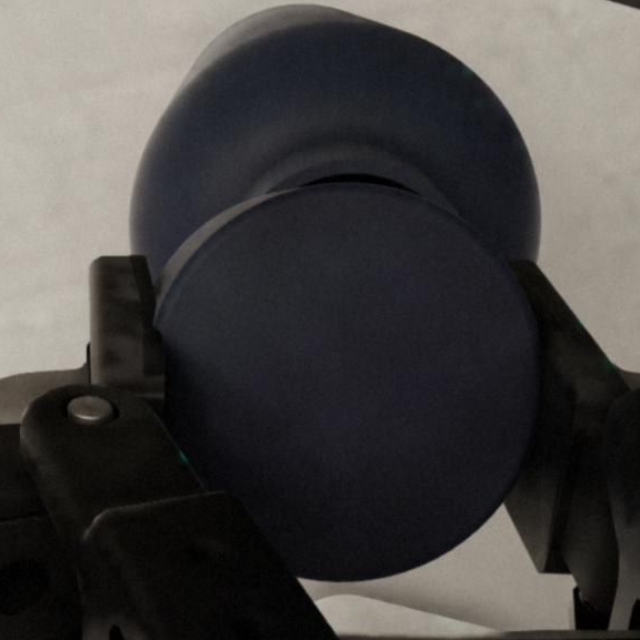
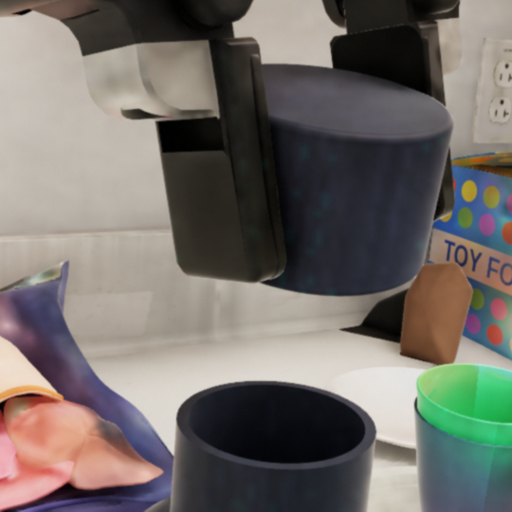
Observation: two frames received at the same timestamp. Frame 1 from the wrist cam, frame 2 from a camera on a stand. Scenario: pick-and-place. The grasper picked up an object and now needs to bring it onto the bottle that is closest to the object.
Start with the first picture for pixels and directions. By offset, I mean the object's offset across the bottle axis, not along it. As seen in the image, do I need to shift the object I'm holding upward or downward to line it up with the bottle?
upward
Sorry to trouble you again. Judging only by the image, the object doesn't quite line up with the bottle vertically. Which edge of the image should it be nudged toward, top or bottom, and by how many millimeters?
Top, 2.9 mm
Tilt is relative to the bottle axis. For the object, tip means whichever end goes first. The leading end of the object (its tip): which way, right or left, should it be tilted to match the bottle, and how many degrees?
Right, 6°
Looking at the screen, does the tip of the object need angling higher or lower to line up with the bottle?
Higher
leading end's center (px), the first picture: (306, 360)
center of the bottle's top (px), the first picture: (350, 284)
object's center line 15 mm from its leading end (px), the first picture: (326, 372)
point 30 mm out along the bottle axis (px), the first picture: (367, 335)
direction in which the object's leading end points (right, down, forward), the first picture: [-0.03, -0.08, 1.00]
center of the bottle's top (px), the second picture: (277, 420)
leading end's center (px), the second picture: (309, 242)
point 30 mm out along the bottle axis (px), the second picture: (291, 261)
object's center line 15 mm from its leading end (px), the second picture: (321, 166)
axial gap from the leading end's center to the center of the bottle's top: 0.0319 m
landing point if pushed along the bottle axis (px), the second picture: (294, 404)
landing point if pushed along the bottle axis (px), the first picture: (297, 303)
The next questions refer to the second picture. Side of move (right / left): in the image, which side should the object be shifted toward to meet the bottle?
Left
